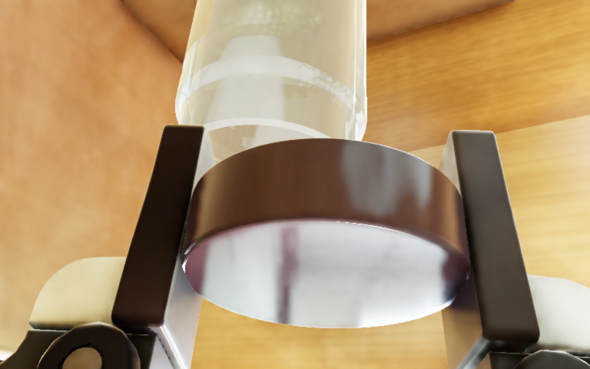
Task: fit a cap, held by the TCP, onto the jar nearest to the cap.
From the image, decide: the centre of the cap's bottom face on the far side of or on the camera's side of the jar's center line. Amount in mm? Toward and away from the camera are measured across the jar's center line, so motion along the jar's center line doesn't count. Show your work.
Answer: Leading end at (324, 217), jar at (265, 173)
Gap along the axis ≈ 16.3 mm
Pushed straight on, it lands at (327, 136)
Its miss has a component of 40.9 px towards the camera
Scale that way ≈ 2.65 px/mm
Offset = 40.9 / 2.65 = 15.4 mm
Final answer: 15.4 mm to the camera's side
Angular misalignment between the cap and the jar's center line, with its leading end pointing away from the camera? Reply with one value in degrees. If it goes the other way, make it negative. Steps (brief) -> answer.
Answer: Leading end at (324, 217)
10 mm back along its center line: (323, 274)
If it were straight, that would be at (322, 275)
The difference has a component of 1.6 px towards the camera
At about 2.05 px/mm, that's 1.6 / 2.05 = 0.8 mm
Its back end leans asin(0.8 / 10) = 5° that way, so its leading end points away from the camera
Final answer: 5
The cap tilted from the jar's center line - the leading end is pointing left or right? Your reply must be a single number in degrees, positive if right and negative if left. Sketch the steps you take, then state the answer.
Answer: Leading end at (324, 217)
10 mm back along its center line: (323, 274)
If it were straight, that would be at (322, 275)
The difference has a component of 0.1 px left
At about 6.36 px/mm, that's 0.1 / 6.36 = 0.0 mm
Its back end leans asin(0.0 / 10) = 0° that way
Final answer: 0
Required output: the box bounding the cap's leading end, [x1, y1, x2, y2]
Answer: [192, 136, 462, 270]
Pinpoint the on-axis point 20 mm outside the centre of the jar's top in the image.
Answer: (256, 264)
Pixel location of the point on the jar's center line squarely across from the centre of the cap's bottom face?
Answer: (258, 246)
